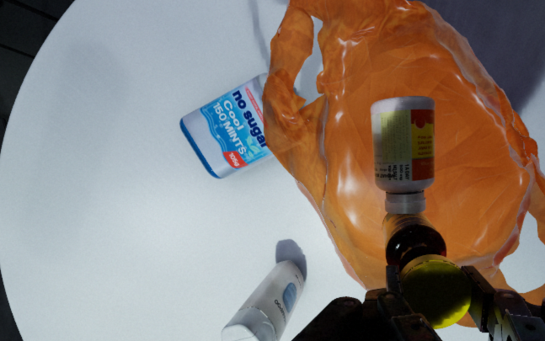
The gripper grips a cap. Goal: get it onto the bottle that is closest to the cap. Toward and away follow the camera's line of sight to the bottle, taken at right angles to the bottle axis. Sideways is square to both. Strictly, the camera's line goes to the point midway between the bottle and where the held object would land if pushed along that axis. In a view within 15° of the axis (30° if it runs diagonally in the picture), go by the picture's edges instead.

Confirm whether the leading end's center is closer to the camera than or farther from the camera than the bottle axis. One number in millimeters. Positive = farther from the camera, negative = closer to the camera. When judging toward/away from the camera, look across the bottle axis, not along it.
-4.8

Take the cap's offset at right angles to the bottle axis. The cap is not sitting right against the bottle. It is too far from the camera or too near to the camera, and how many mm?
Too near to the camera, by 4.8 mm.

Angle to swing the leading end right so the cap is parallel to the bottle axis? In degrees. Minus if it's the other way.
1

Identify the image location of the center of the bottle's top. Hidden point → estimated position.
(421, 267)

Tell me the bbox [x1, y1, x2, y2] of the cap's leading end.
[397, 254, 463, 315]

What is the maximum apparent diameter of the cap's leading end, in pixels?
67 px

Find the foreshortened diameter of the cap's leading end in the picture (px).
61 px

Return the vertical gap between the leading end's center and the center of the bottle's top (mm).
36.0 mm

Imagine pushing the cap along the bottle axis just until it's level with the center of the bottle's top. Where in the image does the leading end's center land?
(420, 261)

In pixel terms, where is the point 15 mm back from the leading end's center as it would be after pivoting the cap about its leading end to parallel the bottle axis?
(436, 299)
